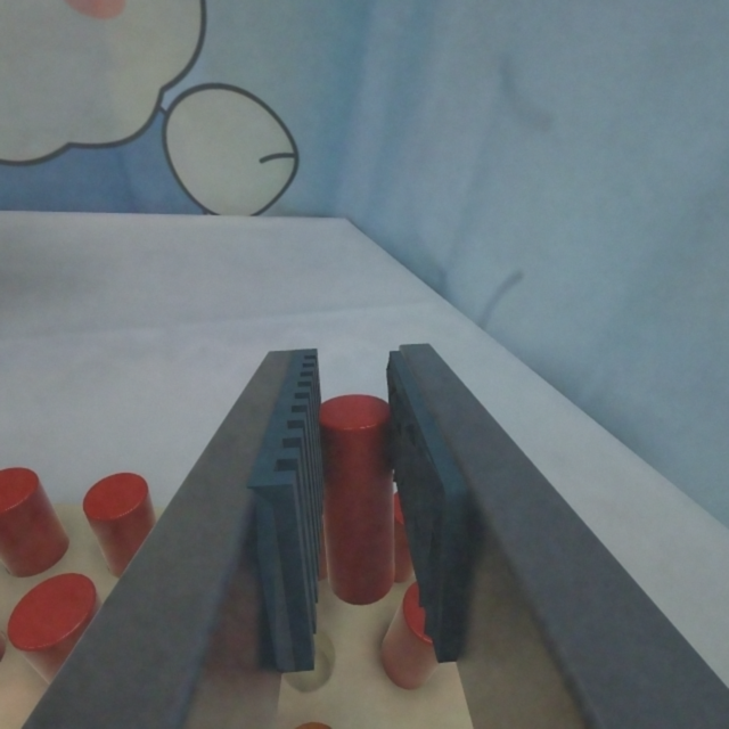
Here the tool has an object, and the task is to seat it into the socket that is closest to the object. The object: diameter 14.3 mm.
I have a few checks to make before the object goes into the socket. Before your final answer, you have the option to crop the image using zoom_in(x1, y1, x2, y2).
zoom_in(200, 319, 610, 729)
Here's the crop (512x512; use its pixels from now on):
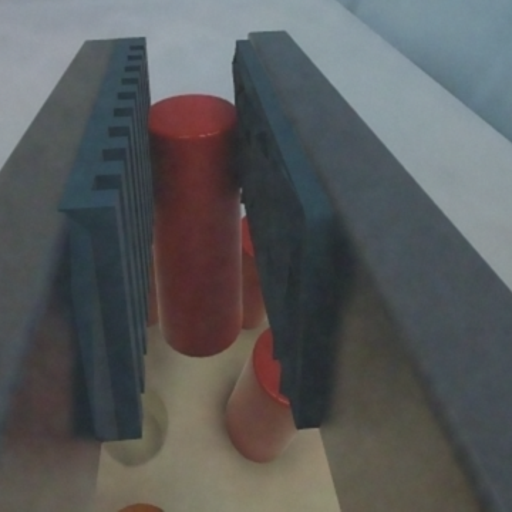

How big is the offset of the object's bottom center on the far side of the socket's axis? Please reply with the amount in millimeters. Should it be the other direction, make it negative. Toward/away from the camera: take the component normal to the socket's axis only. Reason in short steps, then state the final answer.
Bottom at (201, 321), socket at (135, 422)
Gap along the axis ≈ 36.2 mm
Pushed straight in, it lands at (176, 404)
Its miss has a component of 29.8 px away from the camera
Scale that way ≈ 5.51 px/mm
Offset = 29.8 / 5.51 = 5.4 mm
Answer: 5.4

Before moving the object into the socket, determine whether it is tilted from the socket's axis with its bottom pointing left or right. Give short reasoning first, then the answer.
Bottom at (201, 321)
30 mm back along its center line: (193, 173)
If it were straight, that would be at (233, 215)
The difference has a component of 48.5 px left
At about 6.88 px/mm, that's 48.5 / 6.88 = 7.0 mm
Its rear end leans asin(7.0 / 30) = 13° that way, so its bottom points right
Answer: right

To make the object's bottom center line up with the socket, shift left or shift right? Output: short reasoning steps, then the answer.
Bottom at (201, 321), socket at (135, 422)
Gap along the axis ≈ 36.2 mm
Pushed straight in, it lands at (176, 404)
Its miss has a component of 35.3 px right
Scale that way ≈ 4.73 px/mm
Offset = 35.3 / 4.73 = 7.5 mm
Answer: left

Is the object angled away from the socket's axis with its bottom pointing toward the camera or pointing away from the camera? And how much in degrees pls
14° toward

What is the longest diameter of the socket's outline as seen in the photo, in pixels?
80

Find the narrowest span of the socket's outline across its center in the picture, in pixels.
67

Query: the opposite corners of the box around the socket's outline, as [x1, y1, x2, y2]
[100, 385, 168, 464]

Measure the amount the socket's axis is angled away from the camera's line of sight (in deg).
18

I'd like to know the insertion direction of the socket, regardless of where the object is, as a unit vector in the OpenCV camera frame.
[-0.15, 0.80, 0.58]

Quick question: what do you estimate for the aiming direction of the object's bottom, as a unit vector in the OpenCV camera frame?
[0.03, 0.94, 0.33]

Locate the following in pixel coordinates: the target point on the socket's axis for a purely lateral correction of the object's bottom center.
(150, 341)
